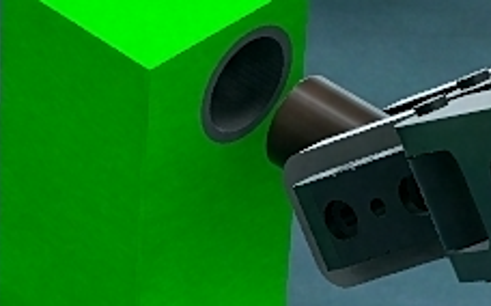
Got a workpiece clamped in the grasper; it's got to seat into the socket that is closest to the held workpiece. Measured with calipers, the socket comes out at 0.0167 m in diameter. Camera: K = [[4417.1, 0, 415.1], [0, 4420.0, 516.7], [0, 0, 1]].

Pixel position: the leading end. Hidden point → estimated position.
[296, 120]

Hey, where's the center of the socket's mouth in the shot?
[246, 84]

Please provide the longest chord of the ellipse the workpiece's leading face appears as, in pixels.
101

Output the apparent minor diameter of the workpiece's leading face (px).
47

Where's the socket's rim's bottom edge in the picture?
[218, 130]

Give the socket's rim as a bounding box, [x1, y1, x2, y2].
[209, 36, 283, 132]

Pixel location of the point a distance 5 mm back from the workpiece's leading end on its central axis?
[321, 134]

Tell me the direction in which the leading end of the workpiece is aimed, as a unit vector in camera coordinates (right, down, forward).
[-0.79, -0.47, 0.40]

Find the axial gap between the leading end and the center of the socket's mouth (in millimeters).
11

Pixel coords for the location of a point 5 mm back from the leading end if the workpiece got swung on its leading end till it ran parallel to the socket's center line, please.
[320, 134]

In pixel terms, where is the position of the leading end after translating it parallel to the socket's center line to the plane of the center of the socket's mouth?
[246, 88]

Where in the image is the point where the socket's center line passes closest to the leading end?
[296, 115]

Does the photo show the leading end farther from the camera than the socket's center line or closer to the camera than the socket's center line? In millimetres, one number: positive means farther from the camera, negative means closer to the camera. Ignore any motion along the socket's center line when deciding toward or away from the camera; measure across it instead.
+1

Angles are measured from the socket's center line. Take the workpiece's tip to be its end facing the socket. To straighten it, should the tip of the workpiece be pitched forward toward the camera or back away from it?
The tip should be pitched back away from the camera.

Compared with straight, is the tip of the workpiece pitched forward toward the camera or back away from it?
The tip is pitched forward toward the camera.

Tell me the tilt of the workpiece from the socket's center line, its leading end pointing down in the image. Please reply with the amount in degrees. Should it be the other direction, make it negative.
+2

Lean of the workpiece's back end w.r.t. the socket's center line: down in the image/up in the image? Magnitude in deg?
2° up

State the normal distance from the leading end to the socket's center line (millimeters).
1
